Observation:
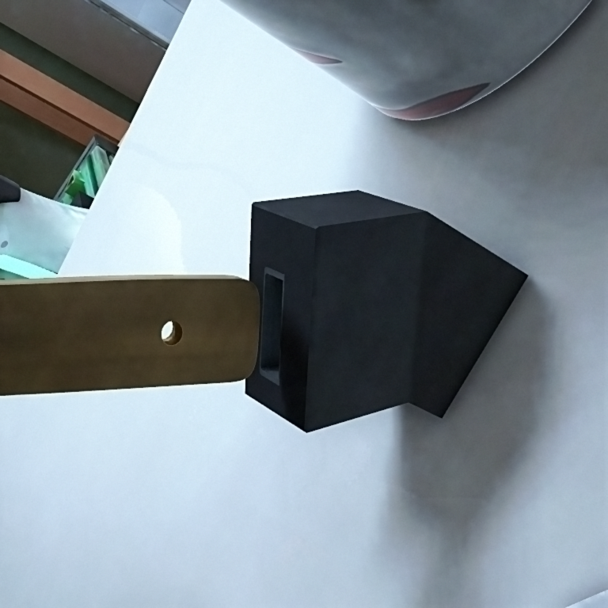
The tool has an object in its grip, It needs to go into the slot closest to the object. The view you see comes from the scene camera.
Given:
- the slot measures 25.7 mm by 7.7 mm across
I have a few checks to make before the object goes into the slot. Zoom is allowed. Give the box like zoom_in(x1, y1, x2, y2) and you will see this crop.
zoom_in(0, 160, 330, 490)
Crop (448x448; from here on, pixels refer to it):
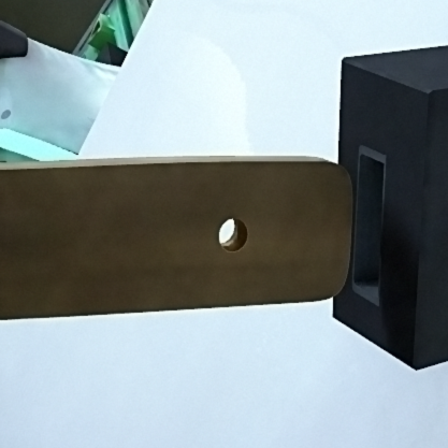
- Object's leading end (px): [343, 227]
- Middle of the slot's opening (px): [368, 225]
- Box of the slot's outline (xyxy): [353, 152, 384, 297]
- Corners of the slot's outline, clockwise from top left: [358, 152], [384, 163], [377, 297], [353, 283]
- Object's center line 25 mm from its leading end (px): [209, 232]
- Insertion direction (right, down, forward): [0.79, -0.16, 0.59]
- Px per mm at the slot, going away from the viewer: 3.1
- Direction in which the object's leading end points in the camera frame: [0.88, -0.02, 0.48]
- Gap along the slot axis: 6 mm
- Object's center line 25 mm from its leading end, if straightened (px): [219, 253]
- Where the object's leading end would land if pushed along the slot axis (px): [370, 221]
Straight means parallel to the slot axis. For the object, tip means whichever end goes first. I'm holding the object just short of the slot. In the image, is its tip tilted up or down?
Down
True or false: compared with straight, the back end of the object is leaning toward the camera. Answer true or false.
false
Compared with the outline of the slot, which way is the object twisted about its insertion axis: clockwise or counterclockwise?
It's twisted counterclockwise.
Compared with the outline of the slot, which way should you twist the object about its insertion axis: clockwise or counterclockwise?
Twist it clockwise.
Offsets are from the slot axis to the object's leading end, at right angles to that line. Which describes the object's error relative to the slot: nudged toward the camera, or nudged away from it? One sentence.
It's nudged toward the camera.
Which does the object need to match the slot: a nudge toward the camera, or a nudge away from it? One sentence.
It needs a nudge away from the camera.
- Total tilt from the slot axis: 11°
